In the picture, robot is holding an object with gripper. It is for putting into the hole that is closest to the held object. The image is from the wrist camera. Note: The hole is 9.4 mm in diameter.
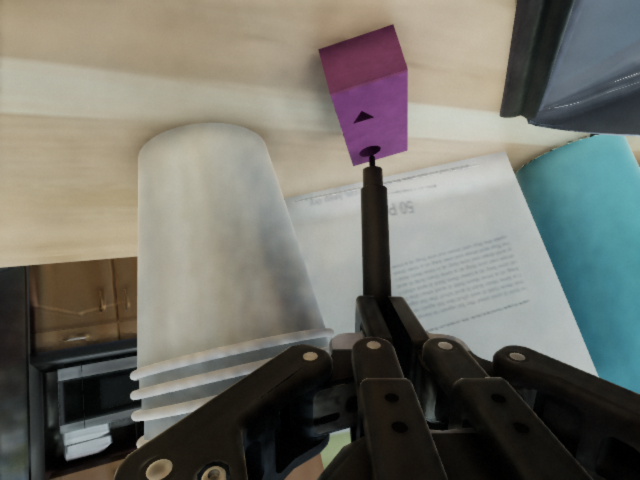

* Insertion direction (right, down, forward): [-0.22, -0.94, 0.26]
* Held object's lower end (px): (371, 155)
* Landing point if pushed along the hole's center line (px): (371, 152)
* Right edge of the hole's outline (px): (380, 147)
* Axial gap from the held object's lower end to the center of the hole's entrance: 1.1 mm

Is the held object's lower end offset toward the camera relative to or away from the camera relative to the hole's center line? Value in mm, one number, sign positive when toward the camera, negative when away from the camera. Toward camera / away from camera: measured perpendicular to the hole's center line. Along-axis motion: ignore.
-2.0

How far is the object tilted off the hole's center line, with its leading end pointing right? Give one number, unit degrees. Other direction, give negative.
12.2

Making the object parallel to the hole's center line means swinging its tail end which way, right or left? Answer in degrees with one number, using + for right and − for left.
12.2
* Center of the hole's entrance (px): (369, 151)
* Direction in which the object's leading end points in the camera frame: [0.00, -0.97, 0.25]
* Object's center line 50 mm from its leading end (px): (375, 269)
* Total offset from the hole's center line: 2.1 mm
